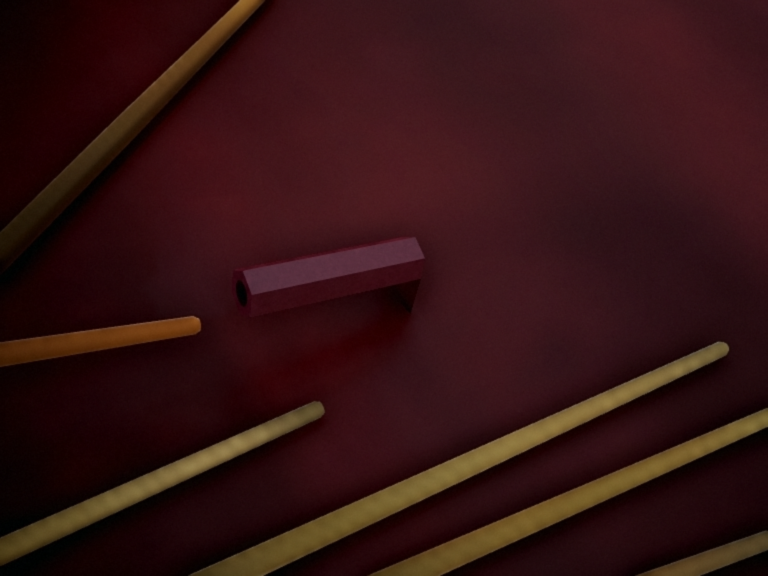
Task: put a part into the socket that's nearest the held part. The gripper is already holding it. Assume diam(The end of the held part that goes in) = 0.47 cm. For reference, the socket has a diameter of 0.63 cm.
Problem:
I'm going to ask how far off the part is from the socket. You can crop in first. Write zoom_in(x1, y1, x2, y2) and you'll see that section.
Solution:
zoom_in(120, 210, 300, 390)
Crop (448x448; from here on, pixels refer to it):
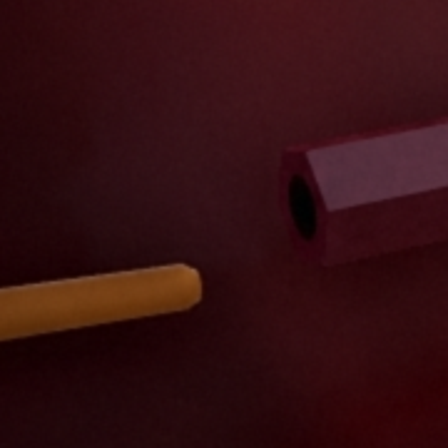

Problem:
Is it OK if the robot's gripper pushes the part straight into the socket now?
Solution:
No. Tilt the part's tail end 4° down in the image and 3° away from the camera, pivoting on its leading end. Move the part 5.0 mm up in the image and 4.3 mm toward the camera. Then slide it straight in.

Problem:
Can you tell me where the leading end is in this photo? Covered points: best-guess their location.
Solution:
[195, 285]

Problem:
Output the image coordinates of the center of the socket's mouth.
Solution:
[302, 207]

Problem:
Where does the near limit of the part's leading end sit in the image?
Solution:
[203, 283]

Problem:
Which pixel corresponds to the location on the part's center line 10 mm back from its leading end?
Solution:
[90, 300]

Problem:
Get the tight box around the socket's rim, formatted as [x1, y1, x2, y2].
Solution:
[288, 173, 316, 240]

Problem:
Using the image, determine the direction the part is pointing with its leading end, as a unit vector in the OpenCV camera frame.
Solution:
[0.82, -0.12, 0.55]

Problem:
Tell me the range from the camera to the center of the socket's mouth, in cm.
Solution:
20.1 cm

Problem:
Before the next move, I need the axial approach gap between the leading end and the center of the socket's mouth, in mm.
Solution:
10.3

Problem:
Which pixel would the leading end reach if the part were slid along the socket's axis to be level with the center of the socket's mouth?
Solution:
[297, 262]
